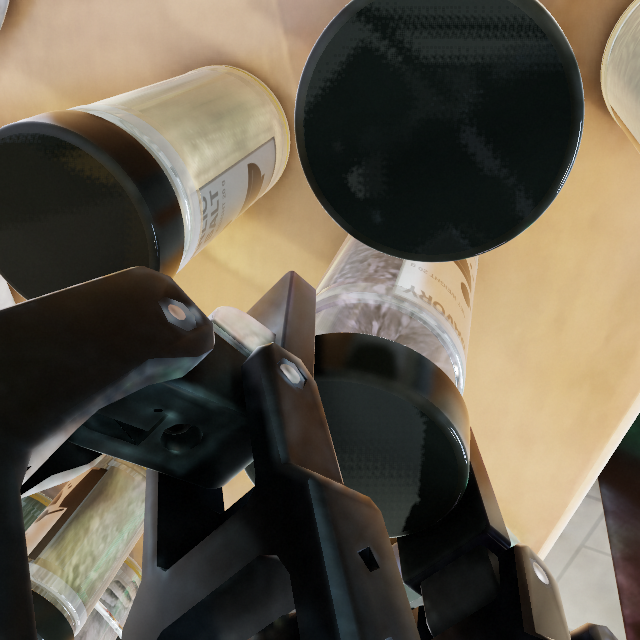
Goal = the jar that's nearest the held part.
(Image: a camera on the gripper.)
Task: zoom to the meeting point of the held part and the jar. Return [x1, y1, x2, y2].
[210, 230, 570, 590]
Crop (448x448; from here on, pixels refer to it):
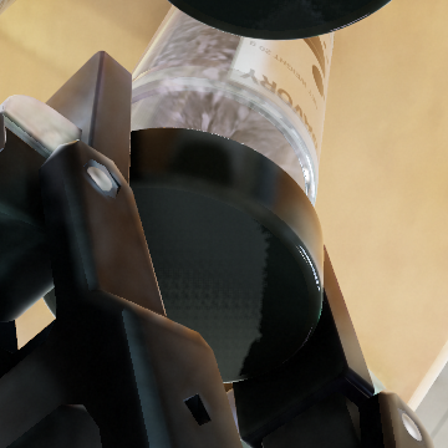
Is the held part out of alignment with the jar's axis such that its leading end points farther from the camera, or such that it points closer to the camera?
closer
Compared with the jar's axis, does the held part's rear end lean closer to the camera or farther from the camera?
farther
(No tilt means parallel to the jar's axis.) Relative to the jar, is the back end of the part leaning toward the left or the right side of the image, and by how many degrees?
Toward the right side, 4 degrees
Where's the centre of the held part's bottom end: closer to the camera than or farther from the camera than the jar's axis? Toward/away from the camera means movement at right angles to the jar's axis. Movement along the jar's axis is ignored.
closer
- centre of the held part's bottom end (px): (183, 238)
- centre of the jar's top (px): (196, 184)
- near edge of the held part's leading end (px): (220, 134)
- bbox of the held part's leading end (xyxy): [52, 126, 323, 330]
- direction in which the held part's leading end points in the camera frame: [0.21, -0.55, 0.81]
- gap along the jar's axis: 18 mm
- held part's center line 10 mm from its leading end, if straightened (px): (169, 279)
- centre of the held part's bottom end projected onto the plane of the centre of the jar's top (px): (204, 176)
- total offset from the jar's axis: 2 mm
